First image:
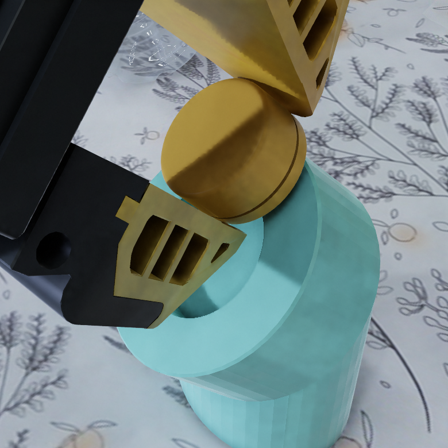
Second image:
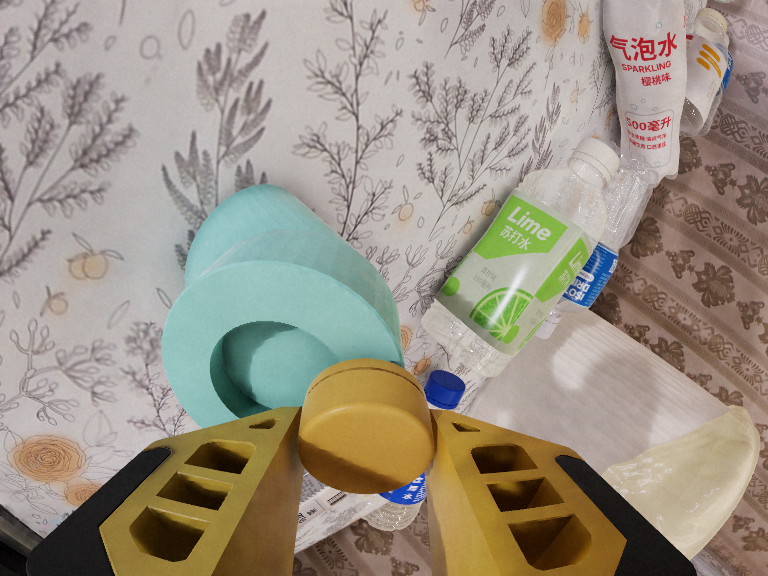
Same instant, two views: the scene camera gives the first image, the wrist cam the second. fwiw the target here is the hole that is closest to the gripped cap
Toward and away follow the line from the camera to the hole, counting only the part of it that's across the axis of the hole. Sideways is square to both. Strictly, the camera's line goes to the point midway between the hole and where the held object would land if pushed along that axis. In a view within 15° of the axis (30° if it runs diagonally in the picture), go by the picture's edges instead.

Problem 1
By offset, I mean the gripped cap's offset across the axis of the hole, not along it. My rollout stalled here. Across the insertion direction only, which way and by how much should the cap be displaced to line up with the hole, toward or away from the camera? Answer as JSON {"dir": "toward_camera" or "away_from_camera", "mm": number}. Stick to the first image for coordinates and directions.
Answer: {"dir": "away_from_camera", "mm": 1.8}
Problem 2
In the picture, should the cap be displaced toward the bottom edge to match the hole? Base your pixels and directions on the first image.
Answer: Yes
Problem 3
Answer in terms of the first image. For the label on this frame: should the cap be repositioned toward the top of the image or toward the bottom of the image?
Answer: Bottom
